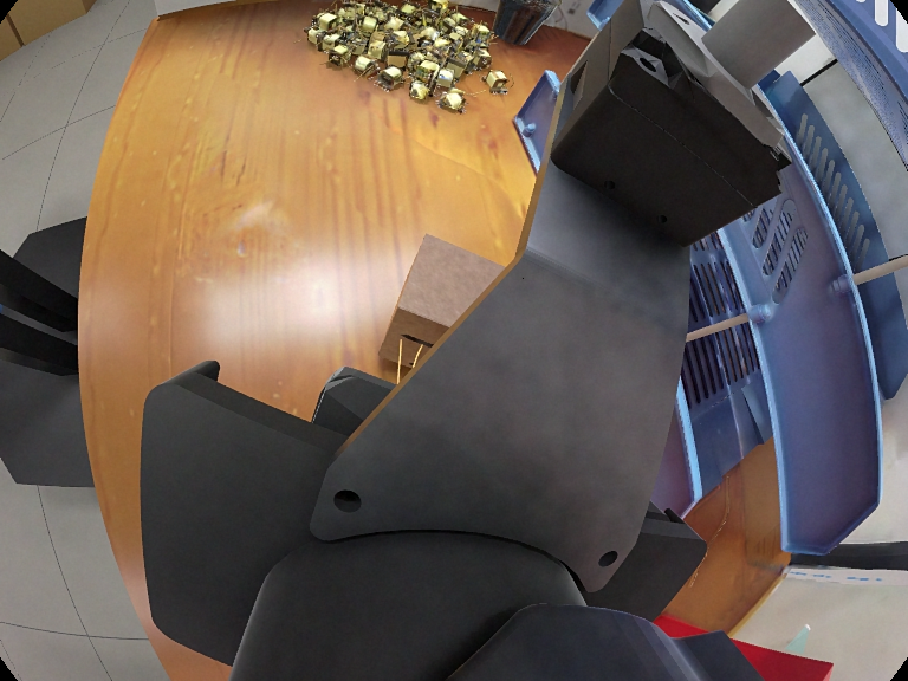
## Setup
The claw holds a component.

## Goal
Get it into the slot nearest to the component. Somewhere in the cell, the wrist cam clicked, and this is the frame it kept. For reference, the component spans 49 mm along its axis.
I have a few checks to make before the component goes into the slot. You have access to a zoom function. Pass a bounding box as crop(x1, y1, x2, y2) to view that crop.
crop(360, 290, 480, 410)
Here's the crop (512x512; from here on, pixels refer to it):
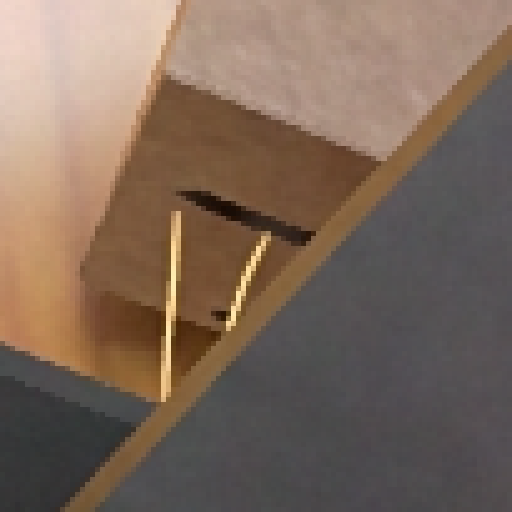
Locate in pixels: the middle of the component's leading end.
(277, 235)
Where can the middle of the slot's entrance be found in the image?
(278, 229)
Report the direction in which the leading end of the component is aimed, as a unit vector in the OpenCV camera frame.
[0.17, -0.78, 0.60]
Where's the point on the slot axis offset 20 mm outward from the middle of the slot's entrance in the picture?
(229, 394)
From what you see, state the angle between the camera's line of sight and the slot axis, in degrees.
60.6°
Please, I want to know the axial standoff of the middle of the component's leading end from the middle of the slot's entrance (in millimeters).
1 mm
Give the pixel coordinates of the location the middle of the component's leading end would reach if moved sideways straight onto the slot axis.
(276, 237)
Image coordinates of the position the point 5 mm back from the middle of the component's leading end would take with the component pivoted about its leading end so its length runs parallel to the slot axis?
(265, 275)
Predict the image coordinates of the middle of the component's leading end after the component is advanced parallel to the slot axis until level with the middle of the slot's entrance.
(279, 227)
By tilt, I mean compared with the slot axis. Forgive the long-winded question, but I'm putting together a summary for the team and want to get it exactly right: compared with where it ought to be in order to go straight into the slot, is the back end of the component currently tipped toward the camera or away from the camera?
Toward
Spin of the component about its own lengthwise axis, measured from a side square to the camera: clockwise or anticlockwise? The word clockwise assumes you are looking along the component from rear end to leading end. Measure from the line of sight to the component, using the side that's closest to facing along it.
anticlockwise
